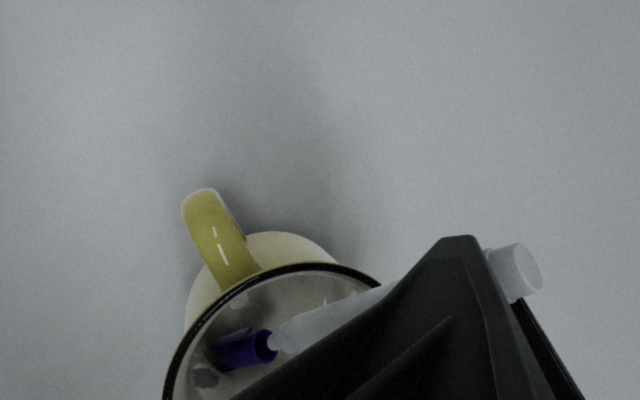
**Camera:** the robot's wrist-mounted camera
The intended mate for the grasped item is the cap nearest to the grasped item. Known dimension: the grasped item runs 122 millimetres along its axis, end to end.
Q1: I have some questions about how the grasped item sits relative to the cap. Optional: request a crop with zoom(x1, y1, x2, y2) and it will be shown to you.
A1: zoom(230, 290, 330, 390)
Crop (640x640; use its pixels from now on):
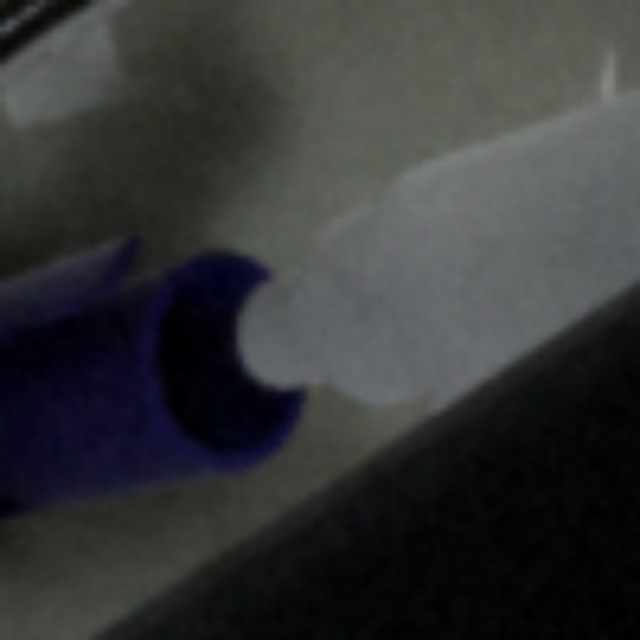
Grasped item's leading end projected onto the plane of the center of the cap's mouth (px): (180, 362)
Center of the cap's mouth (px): (228, 358)
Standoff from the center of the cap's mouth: 5.5 mm

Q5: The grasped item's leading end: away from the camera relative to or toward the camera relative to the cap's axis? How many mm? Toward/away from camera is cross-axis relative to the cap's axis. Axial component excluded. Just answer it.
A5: Toward, 4.3 mm

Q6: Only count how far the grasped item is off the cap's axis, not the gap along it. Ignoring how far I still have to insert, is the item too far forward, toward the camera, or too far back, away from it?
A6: It's too far forward.
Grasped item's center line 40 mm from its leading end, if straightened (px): (606, 244)
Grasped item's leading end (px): (224, 350)
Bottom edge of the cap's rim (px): (246, 451)
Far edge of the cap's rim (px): (296, 339)
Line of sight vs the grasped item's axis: 32 deg

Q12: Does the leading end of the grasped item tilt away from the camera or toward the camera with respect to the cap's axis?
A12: Away

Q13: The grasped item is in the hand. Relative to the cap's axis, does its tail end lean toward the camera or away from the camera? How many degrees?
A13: Toward, 5 deg
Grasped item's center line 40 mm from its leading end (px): (568, 248)
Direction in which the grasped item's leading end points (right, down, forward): [-0.63, 0.42, 0.66]
